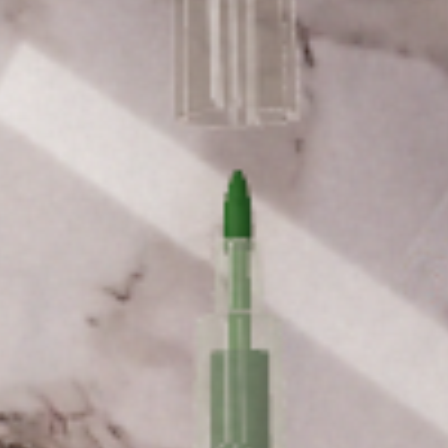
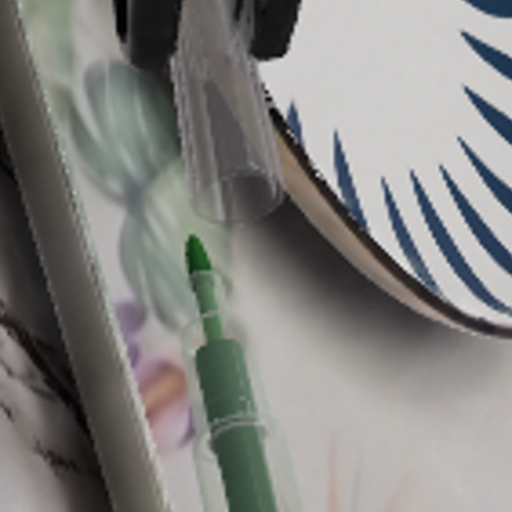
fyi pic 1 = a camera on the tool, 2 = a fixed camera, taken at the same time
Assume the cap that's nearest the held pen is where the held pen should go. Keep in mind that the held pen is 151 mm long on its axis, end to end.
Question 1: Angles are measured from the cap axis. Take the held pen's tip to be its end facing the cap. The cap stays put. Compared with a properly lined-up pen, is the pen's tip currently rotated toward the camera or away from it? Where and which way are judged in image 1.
The tip is rotated 3° away from the camera.
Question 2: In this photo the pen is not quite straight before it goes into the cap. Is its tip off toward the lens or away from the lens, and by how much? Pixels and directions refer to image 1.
Away from the lens, 3°
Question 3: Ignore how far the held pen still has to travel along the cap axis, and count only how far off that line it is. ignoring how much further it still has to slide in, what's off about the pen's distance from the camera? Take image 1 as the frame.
it's too far
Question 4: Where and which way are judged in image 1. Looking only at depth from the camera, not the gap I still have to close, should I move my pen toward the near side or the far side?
Toward the near side.
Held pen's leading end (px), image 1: (237,169)
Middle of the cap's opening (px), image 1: (236,117)
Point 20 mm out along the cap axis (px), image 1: (245,356)
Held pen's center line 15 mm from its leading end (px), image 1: (239,341)
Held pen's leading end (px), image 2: (191,234)
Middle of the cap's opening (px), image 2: (238,197)
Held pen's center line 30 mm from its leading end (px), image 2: (243,463)
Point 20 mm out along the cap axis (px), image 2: (263,348)
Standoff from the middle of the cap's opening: 3.6 mm
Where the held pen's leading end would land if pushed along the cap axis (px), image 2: (187,208)
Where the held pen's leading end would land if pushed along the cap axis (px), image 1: (236,128)
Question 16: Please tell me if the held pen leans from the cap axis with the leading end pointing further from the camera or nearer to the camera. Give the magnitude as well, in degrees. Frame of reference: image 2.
Further, 2 degrees
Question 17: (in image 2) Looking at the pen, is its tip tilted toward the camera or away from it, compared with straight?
away
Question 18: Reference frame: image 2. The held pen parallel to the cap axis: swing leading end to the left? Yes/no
No
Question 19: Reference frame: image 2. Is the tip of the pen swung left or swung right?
It's swung left.
